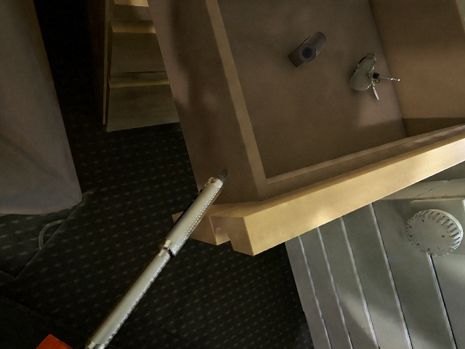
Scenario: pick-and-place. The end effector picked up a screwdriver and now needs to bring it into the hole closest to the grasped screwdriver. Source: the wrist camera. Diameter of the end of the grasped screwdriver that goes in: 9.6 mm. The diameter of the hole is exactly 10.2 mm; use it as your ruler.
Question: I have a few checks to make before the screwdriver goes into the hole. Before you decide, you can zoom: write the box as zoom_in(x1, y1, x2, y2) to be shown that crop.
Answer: zoom_in(140, 20, 360, 240)
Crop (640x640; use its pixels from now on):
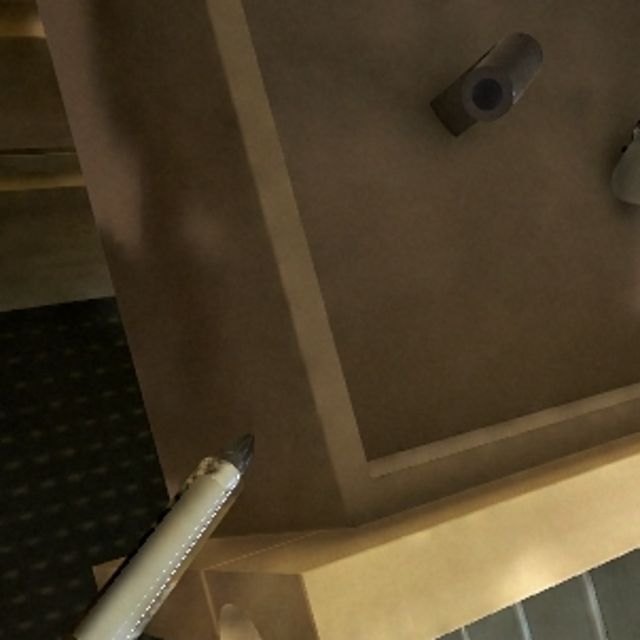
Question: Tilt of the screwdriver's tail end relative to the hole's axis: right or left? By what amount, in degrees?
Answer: Right, 3°
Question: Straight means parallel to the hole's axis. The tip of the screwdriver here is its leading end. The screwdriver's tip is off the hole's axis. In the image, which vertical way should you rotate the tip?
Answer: Up
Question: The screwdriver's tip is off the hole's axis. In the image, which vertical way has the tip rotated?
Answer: Down
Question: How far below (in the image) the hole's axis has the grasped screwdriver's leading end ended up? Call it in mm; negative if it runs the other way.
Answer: 9.2
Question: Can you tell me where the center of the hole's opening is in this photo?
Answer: (487, 94)
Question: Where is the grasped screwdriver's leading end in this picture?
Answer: (252, 435)
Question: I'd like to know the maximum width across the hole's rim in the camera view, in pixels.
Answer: 33 px
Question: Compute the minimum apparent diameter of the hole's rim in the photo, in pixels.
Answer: 31 px
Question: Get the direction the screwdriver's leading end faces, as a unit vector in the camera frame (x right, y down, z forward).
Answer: [0.44, -0.62, 0.65]
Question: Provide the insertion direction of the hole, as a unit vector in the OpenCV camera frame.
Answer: [0.49, -0.64, 0.59]
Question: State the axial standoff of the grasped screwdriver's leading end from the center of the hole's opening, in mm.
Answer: 160.5 mm
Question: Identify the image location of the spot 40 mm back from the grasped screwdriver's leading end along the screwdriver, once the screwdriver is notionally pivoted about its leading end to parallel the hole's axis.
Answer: (136, 581)
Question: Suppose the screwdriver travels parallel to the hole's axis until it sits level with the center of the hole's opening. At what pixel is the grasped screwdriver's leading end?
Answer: (495, 126)
